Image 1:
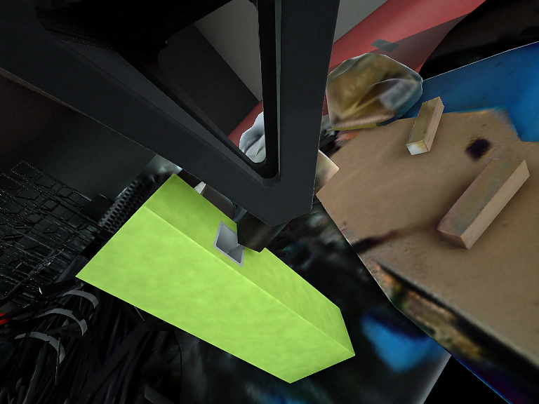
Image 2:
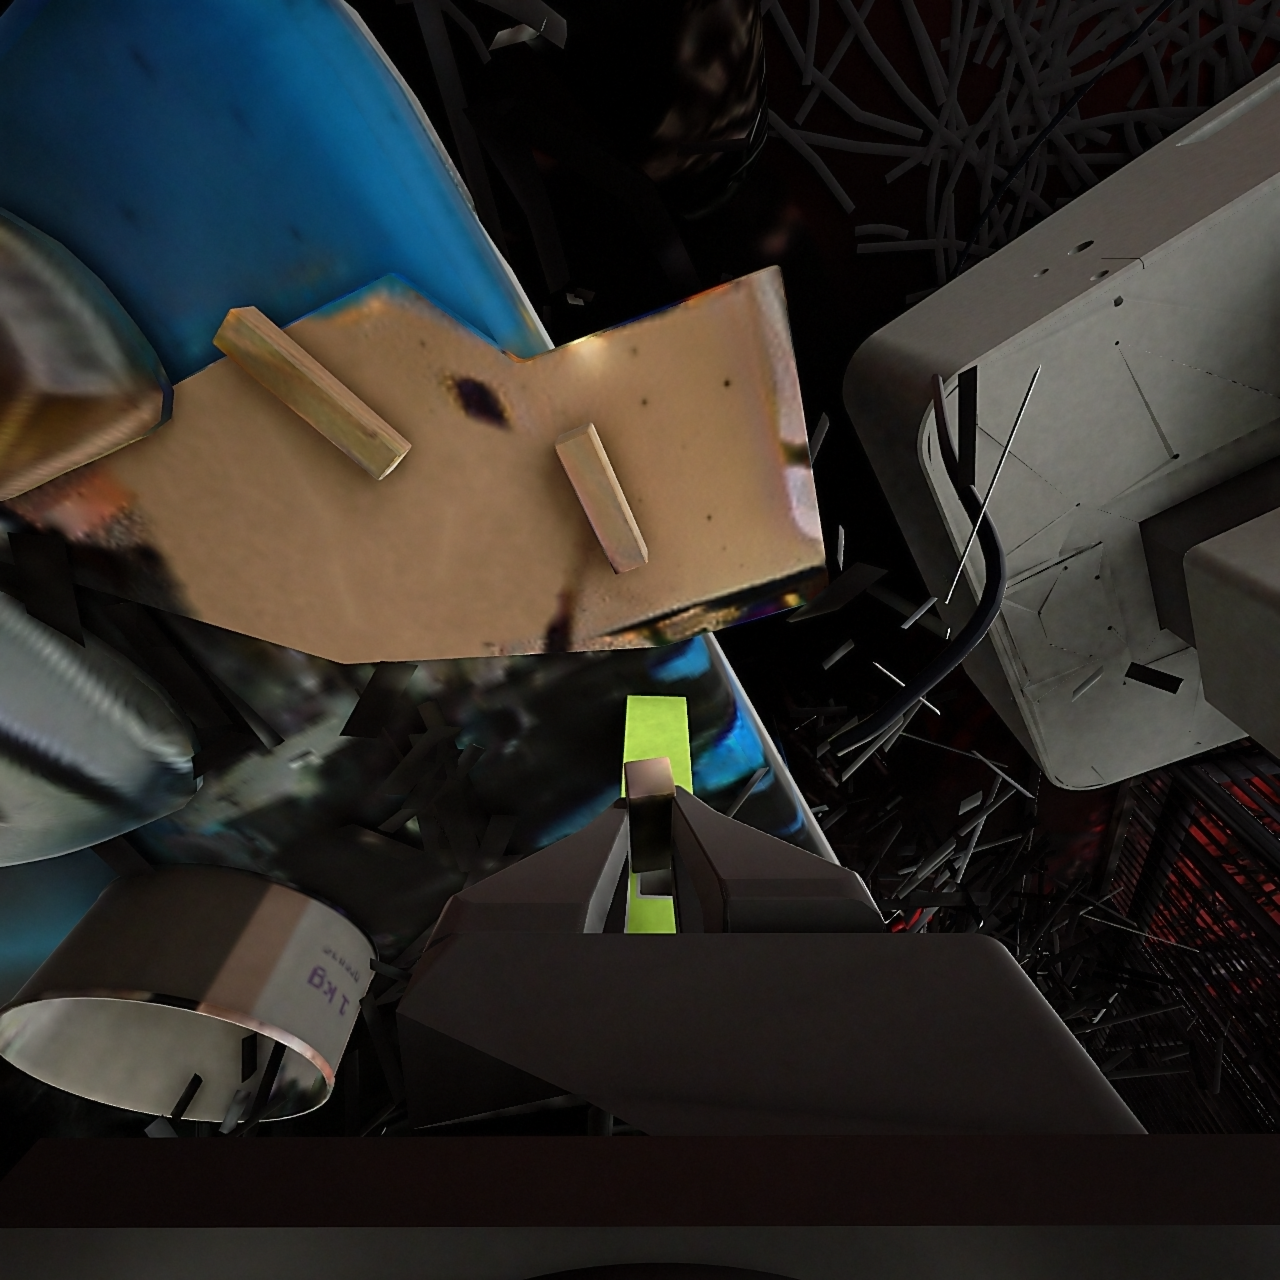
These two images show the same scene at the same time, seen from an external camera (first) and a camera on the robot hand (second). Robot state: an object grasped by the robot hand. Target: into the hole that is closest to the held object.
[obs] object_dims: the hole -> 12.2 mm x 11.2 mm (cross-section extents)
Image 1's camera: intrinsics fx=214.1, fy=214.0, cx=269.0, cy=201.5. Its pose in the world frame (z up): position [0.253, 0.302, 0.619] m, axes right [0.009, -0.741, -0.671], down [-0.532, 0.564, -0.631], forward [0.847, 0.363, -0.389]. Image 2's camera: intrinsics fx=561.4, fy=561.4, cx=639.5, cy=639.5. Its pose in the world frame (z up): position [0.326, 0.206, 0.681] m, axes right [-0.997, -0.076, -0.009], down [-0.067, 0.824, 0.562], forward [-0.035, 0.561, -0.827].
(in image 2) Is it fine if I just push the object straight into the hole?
Not yet. Tilt the object's tail end 10.1 deg farther from the camera, pivoting on its leading end. Roll it 9.2 deg clockwise, as seen from its tail end. Shift the object 4.0 mm right and 4.3 mm closer to the camera. Then slide it straight in.

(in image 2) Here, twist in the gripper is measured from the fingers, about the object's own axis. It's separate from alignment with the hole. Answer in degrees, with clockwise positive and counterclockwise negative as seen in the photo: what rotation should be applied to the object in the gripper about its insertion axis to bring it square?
+8.1°
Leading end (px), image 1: (247, 238)
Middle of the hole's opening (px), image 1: (230, 243)
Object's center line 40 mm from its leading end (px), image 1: (322, 154)
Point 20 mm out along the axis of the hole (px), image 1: (272, 210)
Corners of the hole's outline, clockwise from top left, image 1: (221, 223), (243, 240), (240, 264), (215, 245)
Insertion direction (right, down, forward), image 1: [-0.74, 0.59, 0.31]
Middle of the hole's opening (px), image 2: (662, 876)
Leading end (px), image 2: (649, 854)
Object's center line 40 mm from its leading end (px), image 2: (649, 776)
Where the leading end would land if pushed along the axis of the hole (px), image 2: (649, 862)
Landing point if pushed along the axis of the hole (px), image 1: (241, 243)
